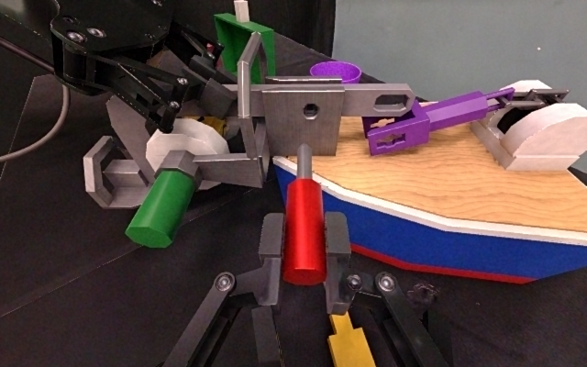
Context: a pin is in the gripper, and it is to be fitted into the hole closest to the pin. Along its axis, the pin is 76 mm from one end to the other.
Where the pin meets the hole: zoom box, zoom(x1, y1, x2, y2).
zoom(260, 90, 370, 200)
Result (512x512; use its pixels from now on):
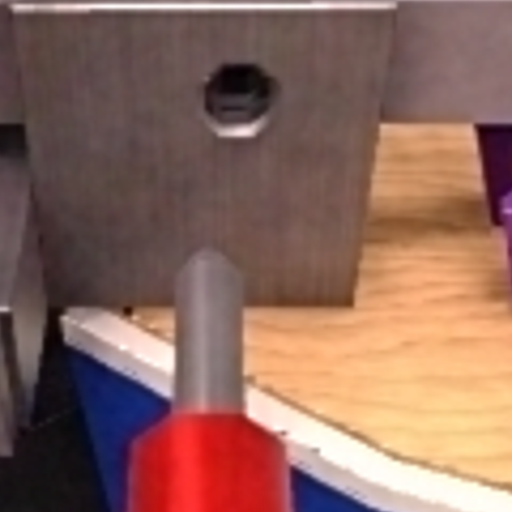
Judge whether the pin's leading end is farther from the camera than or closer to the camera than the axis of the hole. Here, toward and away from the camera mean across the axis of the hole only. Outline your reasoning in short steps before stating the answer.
Leading end at (208, 261), hole at (238, 99)
Gap along the axis ≈ 26.1 mm
Pushed straight in, it lands at (208, 146)
Its miss has a component of 45.7 px farther from the camera
Scale that way ≈ 6.35 px/mm
Offset = 45.7 / 6.35 = 7.2 mm
=> Farther
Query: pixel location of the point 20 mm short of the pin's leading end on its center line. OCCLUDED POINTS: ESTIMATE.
(208, 373)
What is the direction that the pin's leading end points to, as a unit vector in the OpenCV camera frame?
[0.03, -0.74, 0.67]
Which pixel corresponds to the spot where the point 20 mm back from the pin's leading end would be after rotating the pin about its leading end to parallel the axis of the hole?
(208, 371)
